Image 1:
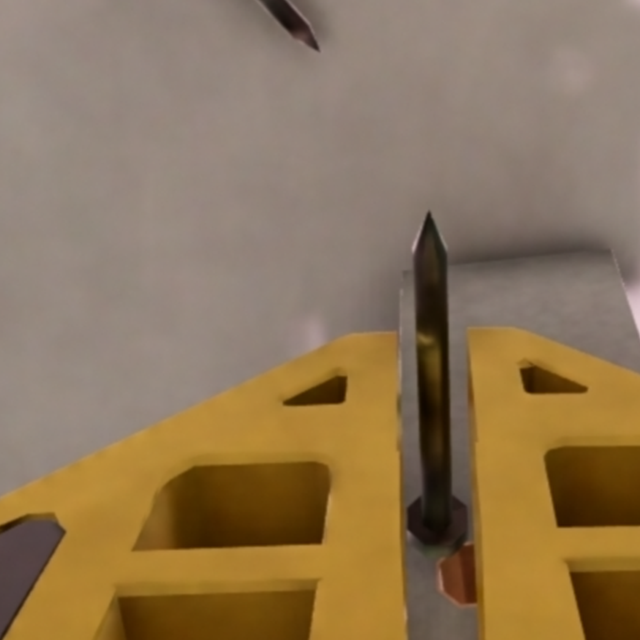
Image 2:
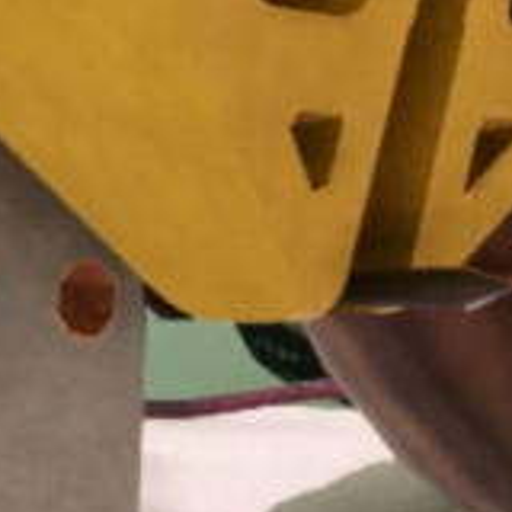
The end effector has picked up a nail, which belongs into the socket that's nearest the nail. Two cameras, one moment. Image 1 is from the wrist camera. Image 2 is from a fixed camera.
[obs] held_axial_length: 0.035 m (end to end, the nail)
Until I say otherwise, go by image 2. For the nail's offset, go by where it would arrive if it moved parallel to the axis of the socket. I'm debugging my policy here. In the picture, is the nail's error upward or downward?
Upward
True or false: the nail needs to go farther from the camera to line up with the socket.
False
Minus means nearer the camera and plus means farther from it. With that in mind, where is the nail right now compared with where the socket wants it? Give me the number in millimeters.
+2 mm
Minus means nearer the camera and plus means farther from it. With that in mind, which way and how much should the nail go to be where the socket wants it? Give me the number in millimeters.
-2 mm
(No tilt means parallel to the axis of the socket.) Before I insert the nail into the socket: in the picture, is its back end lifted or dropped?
Lifted
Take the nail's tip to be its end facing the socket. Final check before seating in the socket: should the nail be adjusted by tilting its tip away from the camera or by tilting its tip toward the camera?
It should be adjusted by tilting its tip 6° toward the camera.
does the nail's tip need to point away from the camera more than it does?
no
